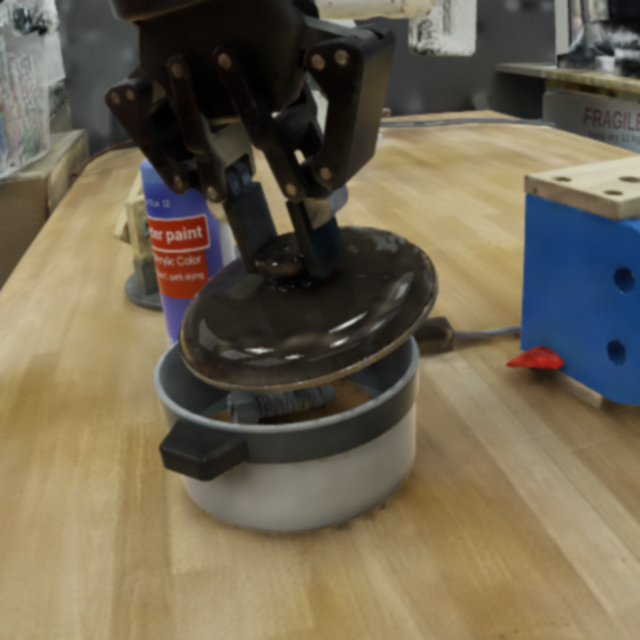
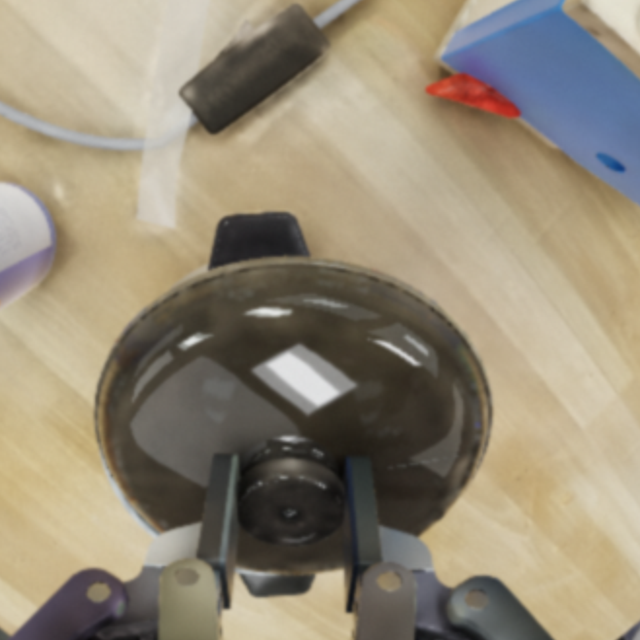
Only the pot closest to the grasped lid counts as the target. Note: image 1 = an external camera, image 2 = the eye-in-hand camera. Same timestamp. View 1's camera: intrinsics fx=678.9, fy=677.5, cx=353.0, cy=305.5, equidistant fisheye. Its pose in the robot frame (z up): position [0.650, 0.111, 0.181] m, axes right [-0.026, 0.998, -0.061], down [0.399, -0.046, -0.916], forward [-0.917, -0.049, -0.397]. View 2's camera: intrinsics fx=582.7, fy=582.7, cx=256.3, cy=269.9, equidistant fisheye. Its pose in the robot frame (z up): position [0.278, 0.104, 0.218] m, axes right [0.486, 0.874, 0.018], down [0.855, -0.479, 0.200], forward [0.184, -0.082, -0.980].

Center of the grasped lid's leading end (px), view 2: (293, 439)
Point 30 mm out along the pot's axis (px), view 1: (278, 295)
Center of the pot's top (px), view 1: (285, 354)
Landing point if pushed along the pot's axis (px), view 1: (310, 345)
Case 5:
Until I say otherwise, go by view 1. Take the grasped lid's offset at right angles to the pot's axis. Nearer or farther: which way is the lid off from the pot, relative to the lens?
Farther
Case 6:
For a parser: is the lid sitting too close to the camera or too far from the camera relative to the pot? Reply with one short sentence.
It is too far from the camera.
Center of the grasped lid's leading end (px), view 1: (306, 306)
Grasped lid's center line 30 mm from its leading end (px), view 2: (292, 510)
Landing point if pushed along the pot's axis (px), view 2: (289, 412)
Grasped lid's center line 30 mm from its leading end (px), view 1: (288, 251)
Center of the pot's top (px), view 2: (271, 444)
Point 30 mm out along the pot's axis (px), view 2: (275, 490)
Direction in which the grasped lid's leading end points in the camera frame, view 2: [0.06, -0.41, 0.91]
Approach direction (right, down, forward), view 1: [0.06, 0.92, 0.40]
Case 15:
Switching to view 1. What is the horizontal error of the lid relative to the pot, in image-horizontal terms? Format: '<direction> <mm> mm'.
right 12.4 mm
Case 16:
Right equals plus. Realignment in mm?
-12.4 mm
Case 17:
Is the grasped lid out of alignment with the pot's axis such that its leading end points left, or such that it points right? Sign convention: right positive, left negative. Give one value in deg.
11
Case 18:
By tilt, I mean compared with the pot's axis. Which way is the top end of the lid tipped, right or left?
It's tipped left.
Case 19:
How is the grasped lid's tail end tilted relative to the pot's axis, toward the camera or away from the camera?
Toward
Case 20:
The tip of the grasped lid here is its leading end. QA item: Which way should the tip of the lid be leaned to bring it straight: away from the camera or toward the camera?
The tip should be leaned 7° toward the camera.
